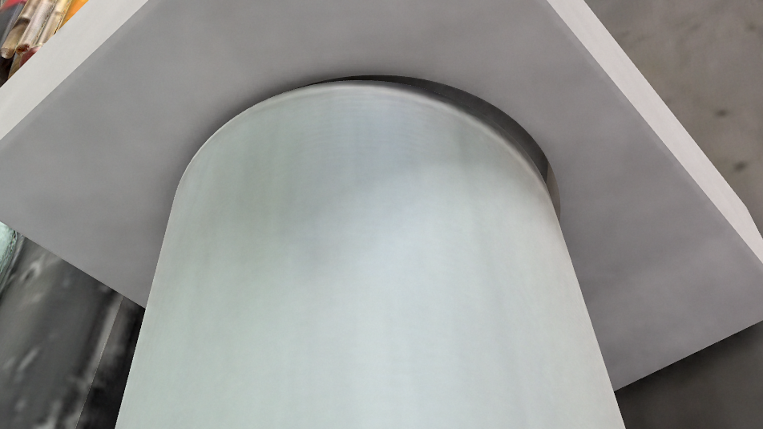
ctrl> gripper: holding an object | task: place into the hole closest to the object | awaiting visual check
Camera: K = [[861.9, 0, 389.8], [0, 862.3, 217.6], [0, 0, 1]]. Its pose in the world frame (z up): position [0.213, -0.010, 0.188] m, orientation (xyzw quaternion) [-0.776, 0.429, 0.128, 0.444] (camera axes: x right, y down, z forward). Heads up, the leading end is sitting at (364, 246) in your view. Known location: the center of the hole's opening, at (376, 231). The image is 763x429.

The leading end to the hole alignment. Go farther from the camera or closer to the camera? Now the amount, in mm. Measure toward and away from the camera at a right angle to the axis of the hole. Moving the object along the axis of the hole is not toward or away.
2.5 mm farther
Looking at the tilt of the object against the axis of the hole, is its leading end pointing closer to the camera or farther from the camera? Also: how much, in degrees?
5° farther
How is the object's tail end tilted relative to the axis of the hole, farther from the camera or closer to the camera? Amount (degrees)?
5° closer
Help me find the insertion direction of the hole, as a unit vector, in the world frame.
[0.64, 0.77, 0.00]
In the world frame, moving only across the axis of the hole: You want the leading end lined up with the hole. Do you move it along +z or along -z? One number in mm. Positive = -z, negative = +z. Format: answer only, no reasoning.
3.5
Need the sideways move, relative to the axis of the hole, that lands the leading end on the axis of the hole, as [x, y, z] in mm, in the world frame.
[0.4, -0.4, -3.5]
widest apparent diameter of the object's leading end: 383 px
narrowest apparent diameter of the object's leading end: 298 px
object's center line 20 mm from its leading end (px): (366, 318)
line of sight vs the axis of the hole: 44°
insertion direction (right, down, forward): [-0.04, -0.68, 0.73]
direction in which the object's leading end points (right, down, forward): [-0.04, -0.61, 0.79]
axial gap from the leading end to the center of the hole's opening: 6.9 mm
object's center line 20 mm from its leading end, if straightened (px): (366, 325)
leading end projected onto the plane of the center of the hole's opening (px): (363, 222)
